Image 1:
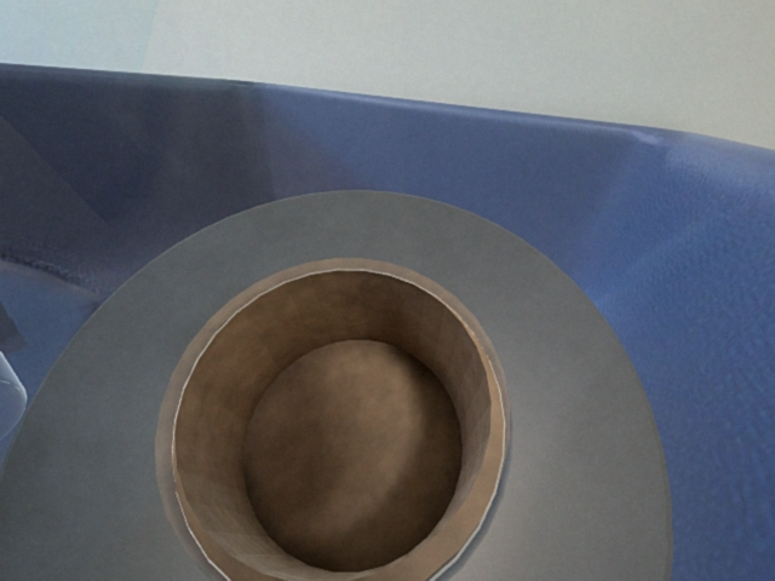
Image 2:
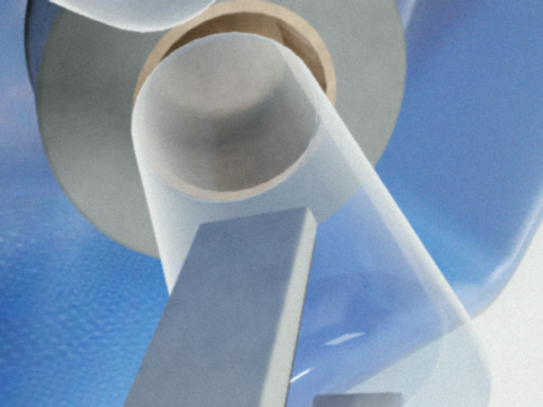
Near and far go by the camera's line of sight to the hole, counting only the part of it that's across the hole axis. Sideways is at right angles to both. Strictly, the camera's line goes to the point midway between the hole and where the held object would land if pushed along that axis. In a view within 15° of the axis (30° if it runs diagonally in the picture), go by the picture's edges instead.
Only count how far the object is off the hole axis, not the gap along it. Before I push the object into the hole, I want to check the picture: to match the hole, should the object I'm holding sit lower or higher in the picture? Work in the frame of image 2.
higher
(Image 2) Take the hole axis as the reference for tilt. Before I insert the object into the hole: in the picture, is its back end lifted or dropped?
Dropped
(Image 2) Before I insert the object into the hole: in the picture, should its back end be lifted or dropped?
Lifted
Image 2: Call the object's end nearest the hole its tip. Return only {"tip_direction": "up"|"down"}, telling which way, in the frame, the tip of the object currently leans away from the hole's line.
{"tip_direction": "up"}
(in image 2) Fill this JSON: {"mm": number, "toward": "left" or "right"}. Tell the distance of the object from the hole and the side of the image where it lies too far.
{"mm": 5, "toward": "left"}
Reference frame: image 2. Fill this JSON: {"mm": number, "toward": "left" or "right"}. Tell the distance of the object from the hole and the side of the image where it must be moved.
{"mm": 5, "toward": "right"}
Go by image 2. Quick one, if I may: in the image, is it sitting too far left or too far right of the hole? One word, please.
left
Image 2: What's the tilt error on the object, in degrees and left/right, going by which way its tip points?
6° right
